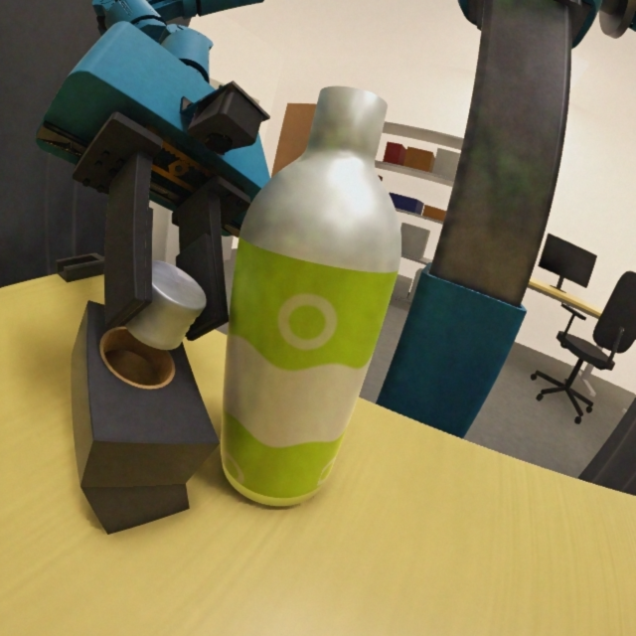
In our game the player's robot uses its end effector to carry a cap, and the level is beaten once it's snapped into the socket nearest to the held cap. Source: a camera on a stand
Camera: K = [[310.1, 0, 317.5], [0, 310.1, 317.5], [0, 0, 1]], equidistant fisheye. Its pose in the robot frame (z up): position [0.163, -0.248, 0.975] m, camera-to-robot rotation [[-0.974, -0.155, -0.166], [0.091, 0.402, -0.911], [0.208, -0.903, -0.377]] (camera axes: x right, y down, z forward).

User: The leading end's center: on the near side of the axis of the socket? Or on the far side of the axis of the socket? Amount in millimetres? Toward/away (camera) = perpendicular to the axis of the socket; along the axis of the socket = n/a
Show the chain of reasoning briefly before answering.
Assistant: Leading end at (150, 325), socket at (138, 355)
Gap along the axis ≈ 15.8 mm
Pushed straight in, it lands at (137, 352)
Its miss has a component of 1.9 px to the far side
Scale that way ≈ 1.48 px/mm
Offset = 1.9 / 1.48 = 1.3 mm
=> 1.3 mm to the far side
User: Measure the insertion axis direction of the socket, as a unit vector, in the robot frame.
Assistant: [0.44, 0.00, -0.90]
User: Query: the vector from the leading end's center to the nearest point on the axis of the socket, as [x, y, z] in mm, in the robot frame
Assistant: [-1.1, 1.2, -0.5]
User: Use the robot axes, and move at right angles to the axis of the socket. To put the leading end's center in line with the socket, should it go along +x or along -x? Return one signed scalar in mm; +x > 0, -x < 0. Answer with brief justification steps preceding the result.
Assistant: Move right ≈ 1.0 mm, along [-0.89, -0.14, -0.44]
Move to the far side ≈ -1.3 mm, along [0.13, -0.99, 0.06]
x: 1.0 × -0.89 + -1.3 × 0.13 = -1.1 mm
=> -1.1
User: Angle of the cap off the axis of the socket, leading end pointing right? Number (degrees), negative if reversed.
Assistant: -3
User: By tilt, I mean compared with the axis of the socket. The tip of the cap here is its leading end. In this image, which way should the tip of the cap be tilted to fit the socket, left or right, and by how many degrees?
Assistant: Right, 3 degrees
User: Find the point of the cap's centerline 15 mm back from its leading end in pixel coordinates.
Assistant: (167, 297)
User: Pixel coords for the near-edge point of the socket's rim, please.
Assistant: (127, 380)
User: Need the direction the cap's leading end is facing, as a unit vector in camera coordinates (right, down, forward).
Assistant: [-0.64, 0.74, 0.21]
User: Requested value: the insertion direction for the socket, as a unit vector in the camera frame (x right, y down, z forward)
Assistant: [-0.62, 0.74, 0.26]
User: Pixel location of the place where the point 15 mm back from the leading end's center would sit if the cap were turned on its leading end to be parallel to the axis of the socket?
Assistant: (165, 296)
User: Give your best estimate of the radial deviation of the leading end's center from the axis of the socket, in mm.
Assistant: 1.7
